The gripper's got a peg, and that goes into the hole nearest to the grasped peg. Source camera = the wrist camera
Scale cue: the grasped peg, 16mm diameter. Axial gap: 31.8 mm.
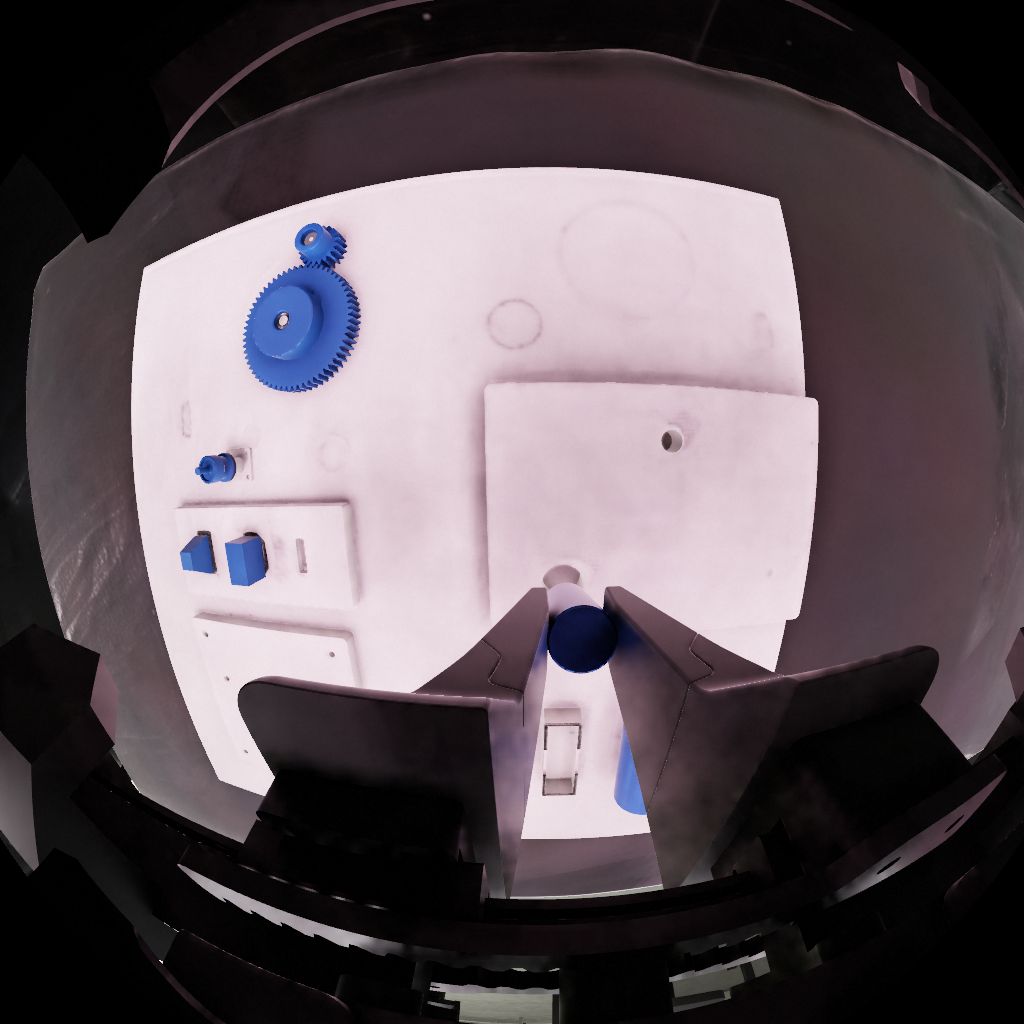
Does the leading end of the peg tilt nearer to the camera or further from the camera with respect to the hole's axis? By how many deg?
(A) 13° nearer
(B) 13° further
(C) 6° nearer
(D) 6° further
B
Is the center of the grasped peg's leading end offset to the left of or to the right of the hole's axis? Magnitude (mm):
0 mm
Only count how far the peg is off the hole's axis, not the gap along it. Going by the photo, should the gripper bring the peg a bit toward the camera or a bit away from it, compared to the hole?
A bit away from the camera, 4 mm.
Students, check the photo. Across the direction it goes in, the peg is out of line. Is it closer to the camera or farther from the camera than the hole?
Closer
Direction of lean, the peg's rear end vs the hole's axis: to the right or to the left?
Right
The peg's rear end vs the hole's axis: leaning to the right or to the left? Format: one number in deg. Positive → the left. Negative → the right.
-3
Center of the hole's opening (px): [562, 584]
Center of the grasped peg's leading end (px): [566, 605]
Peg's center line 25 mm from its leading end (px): [572, 619]
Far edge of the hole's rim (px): [566, 603]
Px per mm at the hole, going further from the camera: 2.3
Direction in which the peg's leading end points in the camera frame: [0.05, 0.07, 1.00]
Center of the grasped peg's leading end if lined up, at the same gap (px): [568, 615]
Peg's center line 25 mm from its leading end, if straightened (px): [572, 639]
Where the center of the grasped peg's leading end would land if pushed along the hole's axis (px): [560, 576]
